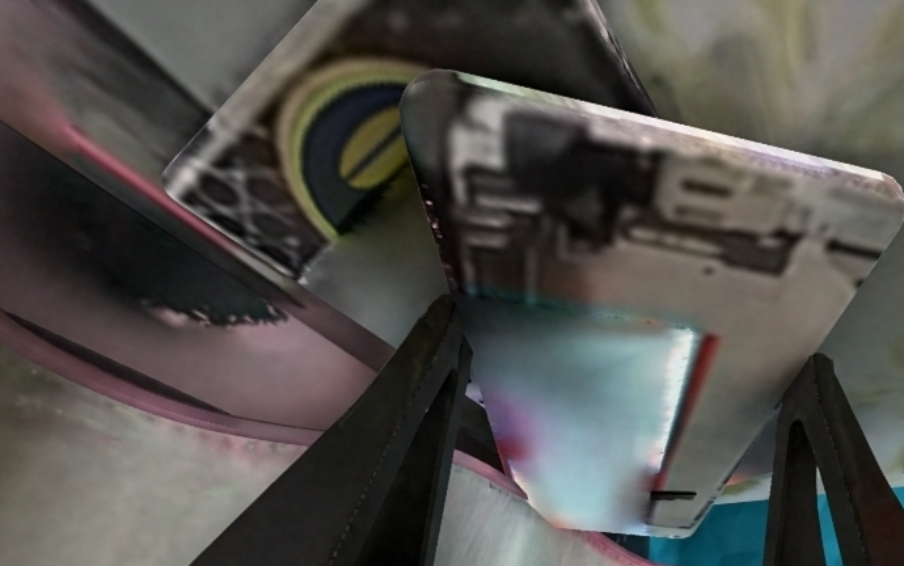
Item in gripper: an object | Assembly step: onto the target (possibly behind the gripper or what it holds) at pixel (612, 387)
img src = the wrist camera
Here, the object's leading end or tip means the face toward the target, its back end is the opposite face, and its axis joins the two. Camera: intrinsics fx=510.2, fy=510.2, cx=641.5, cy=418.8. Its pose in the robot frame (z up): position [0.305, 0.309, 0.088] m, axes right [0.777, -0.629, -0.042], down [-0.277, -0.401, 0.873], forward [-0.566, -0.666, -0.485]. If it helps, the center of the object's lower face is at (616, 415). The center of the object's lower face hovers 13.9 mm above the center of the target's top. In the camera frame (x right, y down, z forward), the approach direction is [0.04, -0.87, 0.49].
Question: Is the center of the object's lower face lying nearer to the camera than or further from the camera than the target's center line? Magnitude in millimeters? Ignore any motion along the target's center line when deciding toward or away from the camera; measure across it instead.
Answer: nearer, 7.8 mm
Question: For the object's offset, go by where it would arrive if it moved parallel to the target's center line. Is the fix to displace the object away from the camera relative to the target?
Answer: Yes
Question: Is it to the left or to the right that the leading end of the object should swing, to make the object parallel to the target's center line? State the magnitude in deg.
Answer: left, 1°
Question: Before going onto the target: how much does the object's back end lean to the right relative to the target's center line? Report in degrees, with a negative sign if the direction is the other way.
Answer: -1
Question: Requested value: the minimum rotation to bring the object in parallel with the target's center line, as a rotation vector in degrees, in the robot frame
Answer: [3, -2, 0]
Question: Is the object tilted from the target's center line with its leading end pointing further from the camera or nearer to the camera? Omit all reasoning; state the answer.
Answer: further
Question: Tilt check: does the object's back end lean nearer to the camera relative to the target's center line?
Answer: yes
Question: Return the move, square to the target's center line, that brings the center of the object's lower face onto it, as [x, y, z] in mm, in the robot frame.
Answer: [-6.8, -4.3, 0.0]
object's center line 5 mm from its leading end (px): (615, 430)
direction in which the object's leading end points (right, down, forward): [0.04, -0.84, 0.54]
